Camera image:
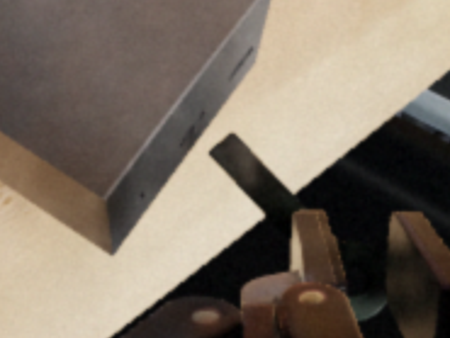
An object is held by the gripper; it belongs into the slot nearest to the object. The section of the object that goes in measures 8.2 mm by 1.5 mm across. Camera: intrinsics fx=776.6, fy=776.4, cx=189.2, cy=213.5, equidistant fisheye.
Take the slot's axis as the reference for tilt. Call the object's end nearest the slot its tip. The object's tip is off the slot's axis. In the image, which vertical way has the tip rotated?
Up
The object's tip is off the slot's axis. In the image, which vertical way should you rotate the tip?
Down
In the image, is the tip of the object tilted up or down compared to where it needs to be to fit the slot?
up
